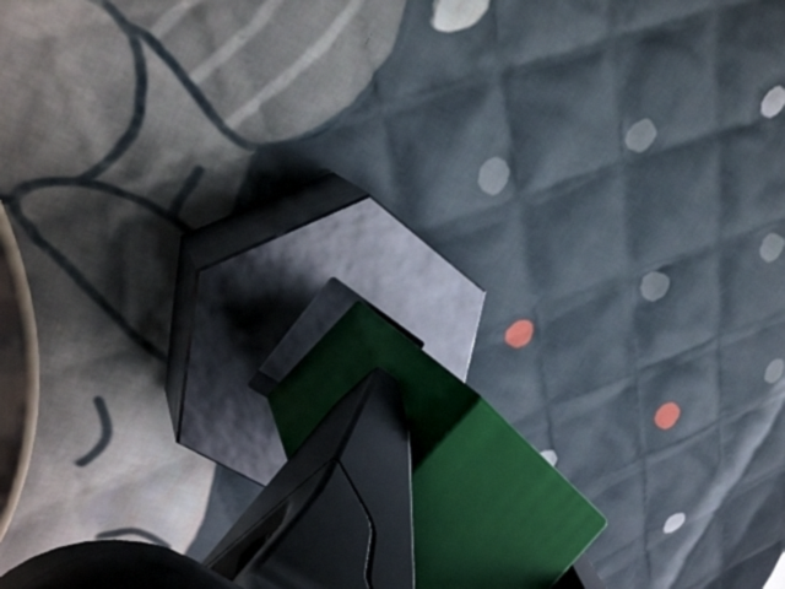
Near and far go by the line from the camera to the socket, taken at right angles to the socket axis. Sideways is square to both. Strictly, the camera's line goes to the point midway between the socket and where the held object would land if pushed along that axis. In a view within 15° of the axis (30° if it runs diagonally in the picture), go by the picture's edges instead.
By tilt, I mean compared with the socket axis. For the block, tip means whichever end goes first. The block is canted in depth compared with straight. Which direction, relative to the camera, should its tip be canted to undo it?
Toward the camera
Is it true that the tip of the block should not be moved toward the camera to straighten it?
No
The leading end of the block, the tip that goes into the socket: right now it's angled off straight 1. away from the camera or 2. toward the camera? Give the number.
1
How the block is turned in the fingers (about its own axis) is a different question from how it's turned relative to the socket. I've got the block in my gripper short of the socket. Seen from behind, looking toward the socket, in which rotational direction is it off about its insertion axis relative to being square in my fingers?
Clockwise
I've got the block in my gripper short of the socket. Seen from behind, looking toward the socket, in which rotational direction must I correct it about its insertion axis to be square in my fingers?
Counter-clockwise
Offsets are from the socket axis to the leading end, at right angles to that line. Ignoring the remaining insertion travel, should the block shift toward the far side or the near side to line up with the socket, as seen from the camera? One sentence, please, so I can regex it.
It should shift toward the near side.
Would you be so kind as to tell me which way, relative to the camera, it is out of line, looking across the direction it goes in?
Away from the camera
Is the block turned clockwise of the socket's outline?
Yes.
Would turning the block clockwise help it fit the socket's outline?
No.
